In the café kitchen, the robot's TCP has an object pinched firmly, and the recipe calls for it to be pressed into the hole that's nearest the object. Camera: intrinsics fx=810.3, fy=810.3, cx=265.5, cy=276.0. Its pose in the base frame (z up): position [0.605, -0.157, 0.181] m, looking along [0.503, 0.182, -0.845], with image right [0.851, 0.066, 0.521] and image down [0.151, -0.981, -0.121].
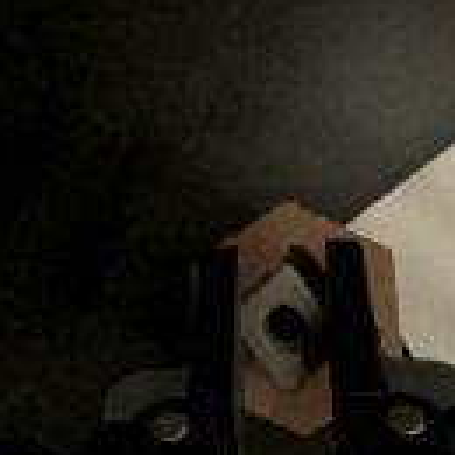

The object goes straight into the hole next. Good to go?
Not yet. Tilt the object's back end 4.8° up in the image, pivoting on its leading end. Then guide it straight in.
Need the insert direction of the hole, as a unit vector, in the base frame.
[0.52, 0.14, -0.84]
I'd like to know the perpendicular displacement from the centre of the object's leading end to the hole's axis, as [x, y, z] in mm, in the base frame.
[1.6, 0.6, 1.1]
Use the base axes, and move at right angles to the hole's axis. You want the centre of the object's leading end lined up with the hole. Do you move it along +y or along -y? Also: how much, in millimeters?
+y, 0.6 mm
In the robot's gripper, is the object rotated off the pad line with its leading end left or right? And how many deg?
right, 0.3°
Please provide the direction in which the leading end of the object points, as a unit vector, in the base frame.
[0.52, 0.22, -0.82]
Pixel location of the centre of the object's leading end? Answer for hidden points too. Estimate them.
(285, 319)
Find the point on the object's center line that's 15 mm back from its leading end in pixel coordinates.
(285, 328)
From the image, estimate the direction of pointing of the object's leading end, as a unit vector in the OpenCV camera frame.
[0.03, -0.04, 1.00]
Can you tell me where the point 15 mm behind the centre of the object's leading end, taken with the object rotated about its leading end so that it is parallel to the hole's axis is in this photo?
(287, 320)
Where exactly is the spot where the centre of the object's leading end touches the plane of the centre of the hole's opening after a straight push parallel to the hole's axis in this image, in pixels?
(285, 319)
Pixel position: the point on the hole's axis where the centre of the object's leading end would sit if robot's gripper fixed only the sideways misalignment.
(296, 317)
